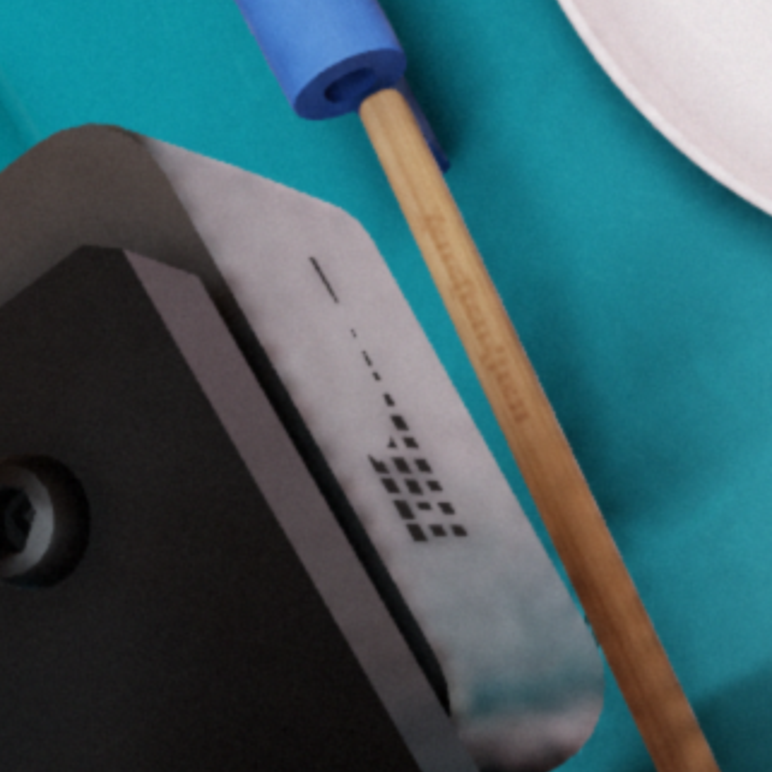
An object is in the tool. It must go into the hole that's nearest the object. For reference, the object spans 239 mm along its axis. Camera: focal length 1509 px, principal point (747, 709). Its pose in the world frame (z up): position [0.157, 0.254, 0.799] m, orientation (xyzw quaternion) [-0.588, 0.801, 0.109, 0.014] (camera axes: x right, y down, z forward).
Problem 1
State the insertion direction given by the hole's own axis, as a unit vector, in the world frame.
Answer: [0.99, 0.17, 0.00]
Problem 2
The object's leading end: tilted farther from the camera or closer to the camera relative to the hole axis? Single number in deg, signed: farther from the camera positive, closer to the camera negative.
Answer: 18
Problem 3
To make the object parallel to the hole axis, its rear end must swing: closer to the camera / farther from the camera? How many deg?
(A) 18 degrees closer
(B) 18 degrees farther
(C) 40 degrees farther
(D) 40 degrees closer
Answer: B
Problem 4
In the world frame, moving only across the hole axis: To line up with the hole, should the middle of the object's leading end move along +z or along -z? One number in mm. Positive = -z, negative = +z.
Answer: -2.8
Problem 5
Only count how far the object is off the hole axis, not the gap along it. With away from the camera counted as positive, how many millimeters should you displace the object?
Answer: -2.3 mm
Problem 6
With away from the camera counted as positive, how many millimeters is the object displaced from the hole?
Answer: 2.3 mm
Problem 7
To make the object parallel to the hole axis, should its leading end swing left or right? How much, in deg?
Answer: 3 degrees left
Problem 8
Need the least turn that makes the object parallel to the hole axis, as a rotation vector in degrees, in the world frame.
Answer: [3, -18, -2]
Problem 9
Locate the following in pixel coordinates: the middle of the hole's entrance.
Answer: (350, 85)
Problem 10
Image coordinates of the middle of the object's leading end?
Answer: (381, 104)
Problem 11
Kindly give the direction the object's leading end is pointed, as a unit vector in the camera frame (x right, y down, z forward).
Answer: [-0.42, -0.88, 0.24]
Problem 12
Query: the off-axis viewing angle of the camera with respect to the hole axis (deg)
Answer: 68
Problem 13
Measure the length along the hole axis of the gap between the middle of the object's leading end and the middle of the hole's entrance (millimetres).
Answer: 3.4
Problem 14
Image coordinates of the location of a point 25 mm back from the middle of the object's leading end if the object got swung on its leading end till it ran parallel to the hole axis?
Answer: (463, 260)
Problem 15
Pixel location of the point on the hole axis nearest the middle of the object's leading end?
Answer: (362, 107)
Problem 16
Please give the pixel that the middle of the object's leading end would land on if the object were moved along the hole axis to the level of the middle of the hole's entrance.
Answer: (370, 82)
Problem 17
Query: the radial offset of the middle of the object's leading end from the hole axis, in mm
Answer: 3.5
